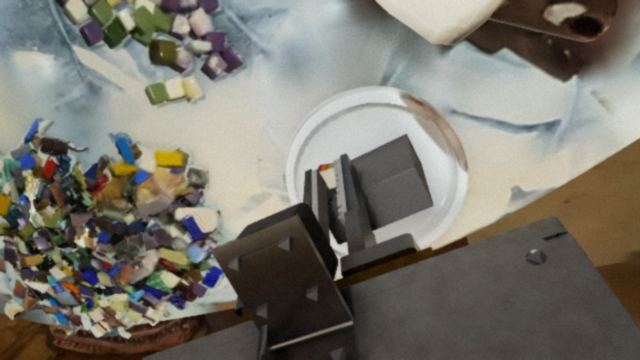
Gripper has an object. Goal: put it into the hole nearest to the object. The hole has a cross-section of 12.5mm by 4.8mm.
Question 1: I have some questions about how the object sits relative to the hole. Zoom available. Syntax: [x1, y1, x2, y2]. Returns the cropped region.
[290, 130, 390, 230]
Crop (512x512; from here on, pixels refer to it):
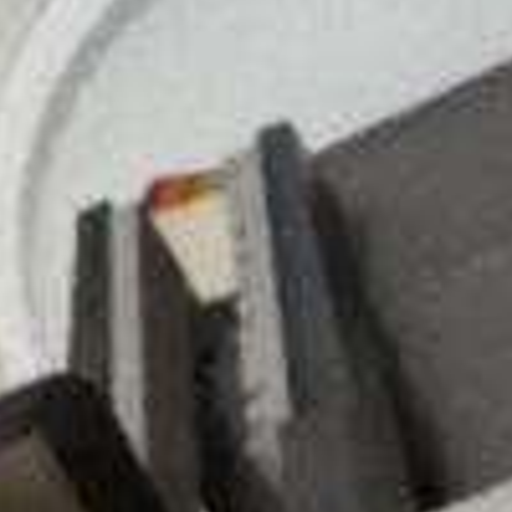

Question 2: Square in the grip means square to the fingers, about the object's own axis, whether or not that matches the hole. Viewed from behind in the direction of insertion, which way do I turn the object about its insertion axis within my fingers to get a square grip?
Anticlockwise

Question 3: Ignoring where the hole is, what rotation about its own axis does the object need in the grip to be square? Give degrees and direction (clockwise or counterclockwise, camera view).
23° counterclockwise

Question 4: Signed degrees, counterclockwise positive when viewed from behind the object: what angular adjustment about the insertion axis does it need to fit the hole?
+23

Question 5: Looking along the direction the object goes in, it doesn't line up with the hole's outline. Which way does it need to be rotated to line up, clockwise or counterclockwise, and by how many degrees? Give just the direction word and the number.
counterclockwise 23

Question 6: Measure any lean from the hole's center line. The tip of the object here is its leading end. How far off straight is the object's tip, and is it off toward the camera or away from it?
17°, away from the camera

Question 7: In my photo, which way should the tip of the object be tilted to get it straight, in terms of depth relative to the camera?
Toward the camera

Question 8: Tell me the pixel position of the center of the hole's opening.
(248, 338)

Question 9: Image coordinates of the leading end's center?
(252, 286)

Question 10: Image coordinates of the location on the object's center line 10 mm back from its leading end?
(211, 215)

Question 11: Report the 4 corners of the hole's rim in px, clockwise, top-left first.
(198, 353), (303, 305), (300, 323), (193, 371)

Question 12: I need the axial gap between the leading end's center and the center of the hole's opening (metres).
0.0040 m

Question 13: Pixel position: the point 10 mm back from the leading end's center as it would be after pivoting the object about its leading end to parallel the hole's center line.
(206, 205)

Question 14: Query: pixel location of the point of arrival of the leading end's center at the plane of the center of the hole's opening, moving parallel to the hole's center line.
(270, 318)
